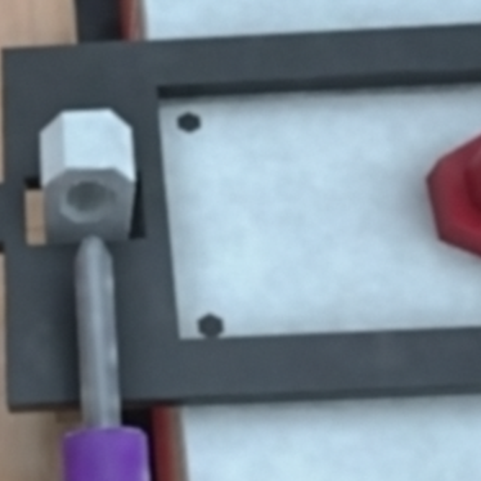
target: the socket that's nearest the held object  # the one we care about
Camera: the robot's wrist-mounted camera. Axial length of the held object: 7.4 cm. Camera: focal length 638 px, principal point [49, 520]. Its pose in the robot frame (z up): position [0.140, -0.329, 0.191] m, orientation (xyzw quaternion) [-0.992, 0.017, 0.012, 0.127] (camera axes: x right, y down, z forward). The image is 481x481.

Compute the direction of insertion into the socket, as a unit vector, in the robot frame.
[0.00, 1.00, 0.01]
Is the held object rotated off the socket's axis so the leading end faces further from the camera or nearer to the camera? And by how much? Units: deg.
nearer, 11°
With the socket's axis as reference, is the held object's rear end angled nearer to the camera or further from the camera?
further
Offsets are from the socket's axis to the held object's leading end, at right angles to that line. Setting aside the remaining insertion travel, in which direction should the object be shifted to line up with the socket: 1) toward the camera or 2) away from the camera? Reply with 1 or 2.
2
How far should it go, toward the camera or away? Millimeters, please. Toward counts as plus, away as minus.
-2 mm
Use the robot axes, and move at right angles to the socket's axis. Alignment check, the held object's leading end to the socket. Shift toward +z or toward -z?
-z
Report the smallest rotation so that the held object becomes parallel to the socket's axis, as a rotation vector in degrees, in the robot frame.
[-11, 0, -1]
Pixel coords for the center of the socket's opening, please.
[87, 202]
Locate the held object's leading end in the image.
[91, 238]
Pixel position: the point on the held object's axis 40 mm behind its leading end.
[104, 468]
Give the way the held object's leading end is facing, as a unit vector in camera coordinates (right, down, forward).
[-0.05, -1.00, 0.05]
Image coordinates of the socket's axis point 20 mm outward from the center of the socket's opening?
[93, 301]
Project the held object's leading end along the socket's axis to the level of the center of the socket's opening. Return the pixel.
[89, 195]
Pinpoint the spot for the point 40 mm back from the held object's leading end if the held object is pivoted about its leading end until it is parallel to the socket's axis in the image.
[103, 457]
